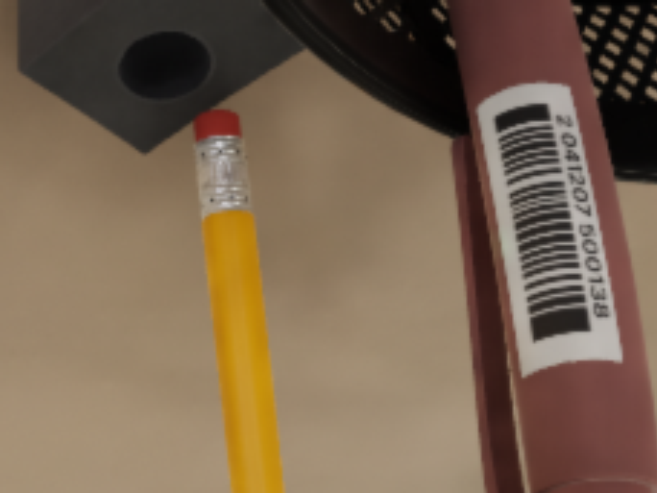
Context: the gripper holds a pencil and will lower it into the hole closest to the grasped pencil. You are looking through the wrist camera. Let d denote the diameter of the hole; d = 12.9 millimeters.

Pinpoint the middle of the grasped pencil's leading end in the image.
[216, 117]
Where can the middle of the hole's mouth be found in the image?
[164, 66]
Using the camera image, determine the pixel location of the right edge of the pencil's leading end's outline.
[239, 114]
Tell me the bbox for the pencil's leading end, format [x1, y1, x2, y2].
[193, 108, 238, 126]
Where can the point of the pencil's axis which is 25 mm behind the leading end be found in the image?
[233, 271]
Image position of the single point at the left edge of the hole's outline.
[119, 75]
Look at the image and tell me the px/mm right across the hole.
7.2
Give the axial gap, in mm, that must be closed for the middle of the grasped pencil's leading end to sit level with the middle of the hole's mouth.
3.1 mm
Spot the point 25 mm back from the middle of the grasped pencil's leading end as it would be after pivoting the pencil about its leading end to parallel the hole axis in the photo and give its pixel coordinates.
[239, 232]
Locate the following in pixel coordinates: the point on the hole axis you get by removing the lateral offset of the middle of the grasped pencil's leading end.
[167, 78]
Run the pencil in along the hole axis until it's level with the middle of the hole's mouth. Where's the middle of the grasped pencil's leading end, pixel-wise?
[213, 104]
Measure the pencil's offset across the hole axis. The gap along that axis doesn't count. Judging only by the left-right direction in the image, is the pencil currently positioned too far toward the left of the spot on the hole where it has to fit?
No
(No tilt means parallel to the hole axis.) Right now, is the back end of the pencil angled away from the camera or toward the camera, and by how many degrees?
Away from the camera, 25.3 degrees
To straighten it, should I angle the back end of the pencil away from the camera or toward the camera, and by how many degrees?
Toward the camera, 25.3 degrees
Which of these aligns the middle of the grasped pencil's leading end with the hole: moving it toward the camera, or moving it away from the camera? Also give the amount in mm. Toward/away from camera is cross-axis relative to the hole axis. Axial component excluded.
9.1 mm toward
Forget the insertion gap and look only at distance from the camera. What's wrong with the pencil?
Too far from the camera.
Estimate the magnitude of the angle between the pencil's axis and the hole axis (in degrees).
25.5
